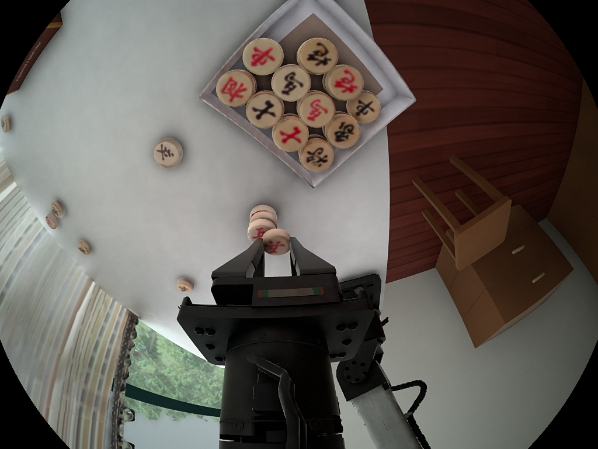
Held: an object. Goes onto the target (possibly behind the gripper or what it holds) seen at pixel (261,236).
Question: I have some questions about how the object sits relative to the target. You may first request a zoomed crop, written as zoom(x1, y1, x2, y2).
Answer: zoom(230, 180, 340, 290)
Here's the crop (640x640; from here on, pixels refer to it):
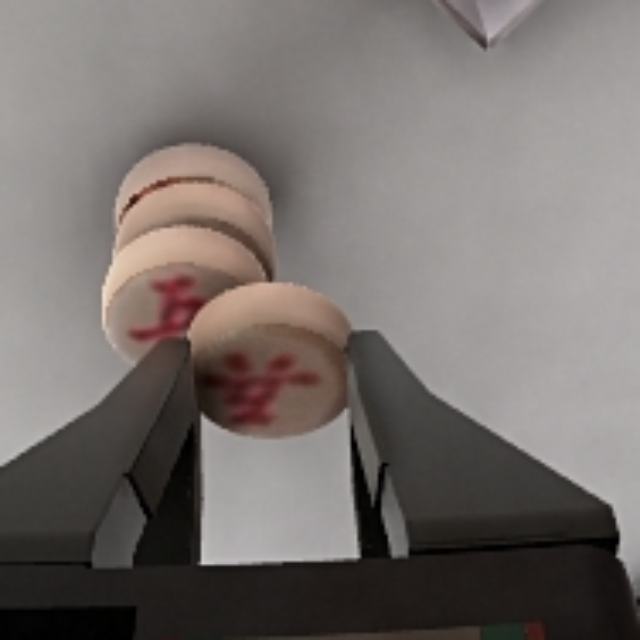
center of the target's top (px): (184, 327)
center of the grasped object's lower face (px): (271, 339)
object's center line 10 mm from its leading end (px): (271, 387)
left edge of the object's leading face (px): (186, 337)
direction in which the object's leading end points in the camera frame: [-0.08, -0.66, 0.75]
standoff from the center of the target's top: 3 mm
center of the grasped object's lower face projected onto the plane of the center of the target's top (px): (271, 328)
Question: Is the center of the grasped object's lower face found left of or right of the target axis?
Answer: right
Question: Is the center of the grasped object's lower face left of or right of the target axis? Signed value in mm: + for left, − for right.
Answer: -13
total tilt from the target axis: 1.1 degrees
